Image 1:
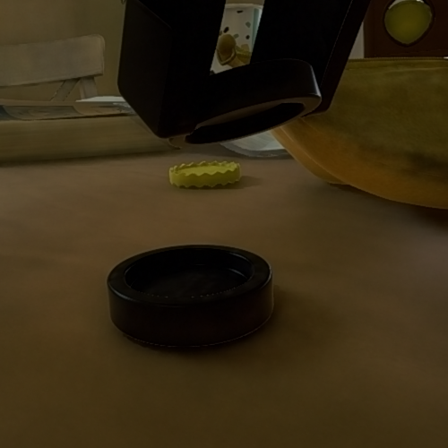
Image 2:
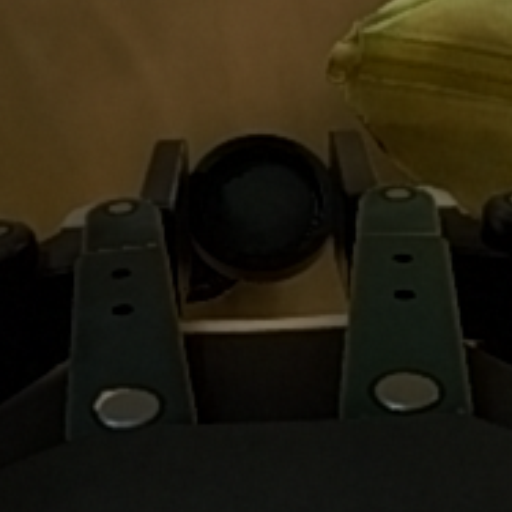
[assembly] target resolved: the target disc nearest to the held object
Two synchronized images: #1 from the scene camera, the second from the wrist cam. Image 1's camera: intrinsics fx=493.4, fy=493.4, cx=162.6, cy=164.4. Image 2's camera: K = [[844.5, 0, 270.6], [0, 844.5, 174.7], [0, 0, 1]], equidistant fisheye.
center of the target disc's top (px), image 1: (188, 269)
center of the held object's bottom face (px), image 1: (243, 125)
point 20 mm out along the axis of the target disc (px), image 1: (181, 167)
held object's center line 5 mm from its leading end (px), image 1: (237, 102)
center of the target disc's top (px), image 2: (189, 237)
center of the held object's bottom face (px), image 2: (260, 215)
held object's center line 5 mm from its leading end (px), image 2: (260, 204)
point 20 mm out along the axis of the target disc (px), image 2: (184, 229)
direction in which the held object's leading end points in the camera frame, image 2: [-0.02, 0.49, 0.87]
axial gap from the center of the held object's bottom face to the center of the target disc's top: 26.1 mm
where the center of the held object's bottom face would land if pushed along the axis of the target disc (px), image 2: (257, 227)
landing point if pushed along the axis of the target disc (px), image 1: (250, 248)
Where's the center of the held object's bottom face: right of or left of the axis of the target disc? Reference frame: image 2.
right
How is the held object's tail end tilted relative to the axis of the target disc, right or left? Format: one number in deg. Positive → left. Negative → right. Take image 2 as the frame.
1
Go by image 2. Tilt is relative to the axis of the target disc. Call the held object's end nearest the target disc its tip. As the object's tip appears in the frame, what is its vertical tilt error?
Tip tilted down
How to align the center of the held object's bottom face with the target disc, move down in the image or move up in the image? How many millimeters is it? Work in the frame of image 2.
2.6 mm down
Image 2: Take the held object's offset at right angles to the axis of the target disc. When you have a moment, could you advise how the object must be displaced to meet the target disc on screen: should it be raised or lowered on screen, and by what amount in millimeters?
Lowered, 2.6 mm
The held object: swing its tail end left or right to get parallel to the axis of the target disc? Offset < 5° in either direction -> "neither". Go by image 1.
right
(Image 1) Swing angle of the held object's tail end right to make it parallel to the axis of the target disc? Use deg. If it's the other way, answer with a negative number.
11
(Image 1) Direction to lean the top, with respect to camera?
Toward the camera.
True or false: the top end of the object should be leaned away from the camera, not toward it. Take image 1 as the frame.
False
